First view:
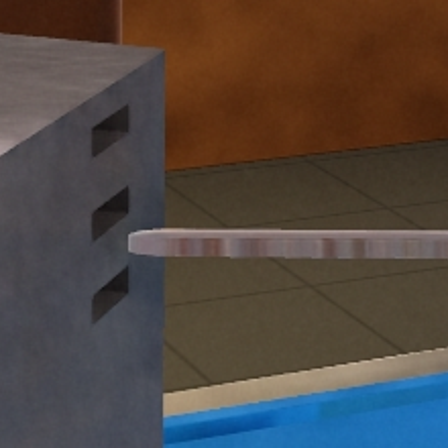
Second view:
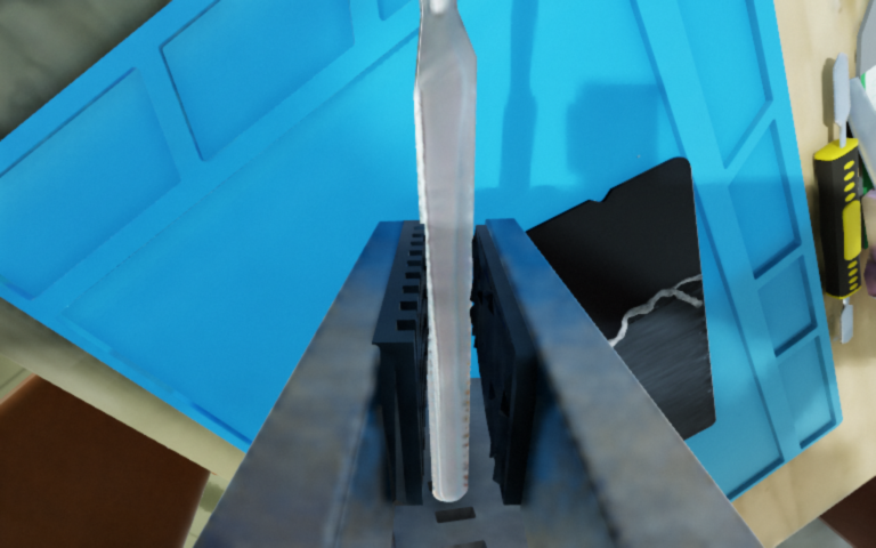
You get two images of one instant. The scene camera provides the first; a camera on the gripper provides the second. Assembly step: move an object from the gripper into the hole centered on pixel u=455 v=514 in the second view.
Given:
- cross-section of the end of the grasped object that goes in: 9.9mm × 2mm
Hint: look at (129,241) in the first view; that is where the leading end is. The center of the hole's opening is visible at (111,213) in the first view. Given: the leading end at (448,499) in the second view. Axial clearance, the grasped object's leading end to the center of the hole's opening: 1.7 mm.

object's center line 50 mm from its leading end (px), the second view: (447,359)
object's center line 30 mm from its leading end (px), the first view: (394,243)
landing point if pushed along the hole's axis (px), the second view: (448,503)
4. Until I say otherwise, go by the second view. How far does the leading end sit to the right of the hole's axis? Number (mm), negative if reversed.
-3
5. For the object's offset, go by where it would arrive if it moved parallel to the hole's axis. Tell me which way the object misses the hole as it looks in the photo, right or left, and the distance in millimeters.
Left, 3 millimeters
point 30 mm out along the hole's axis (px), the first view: (369,245)
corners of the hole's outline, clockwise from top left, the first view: (92,212), (129,184), (129,213), (92,243)
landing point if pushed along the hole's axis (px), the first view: (114,239)
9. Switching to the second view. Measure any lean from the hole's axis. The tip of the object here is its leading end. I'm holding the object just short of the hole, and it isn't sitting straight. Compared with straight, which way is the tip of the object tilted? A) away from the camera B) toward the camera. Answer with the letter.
A
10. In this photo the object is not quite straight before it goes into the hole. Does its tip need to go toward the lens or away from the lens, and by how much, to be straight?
Toward the lens, 7.7°
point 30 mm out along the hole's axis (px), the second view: (473,430)
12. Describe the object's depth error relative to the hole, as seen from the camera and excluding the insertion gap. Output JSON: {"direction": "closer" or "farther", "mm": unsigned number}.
{"direction": "farther", "mm": 3}
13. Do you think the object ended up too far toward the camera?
No
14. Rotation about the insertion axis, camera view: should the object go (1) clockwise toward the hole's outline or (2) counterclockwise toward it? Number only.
2
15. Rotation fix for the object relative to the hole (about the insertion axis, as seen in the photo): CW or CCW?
CCW
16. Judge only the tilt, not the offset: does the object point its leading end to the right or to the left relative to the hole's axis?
right
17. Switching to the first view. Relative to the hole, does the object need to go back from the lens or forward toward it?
Forward toward the lens, 2 mm.
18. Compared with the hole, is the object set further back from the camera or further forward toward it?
Further back
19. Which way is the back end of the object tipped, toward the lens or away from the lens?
Away from the lens
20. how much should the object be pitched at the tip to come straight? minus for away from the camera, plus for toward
-8.3°
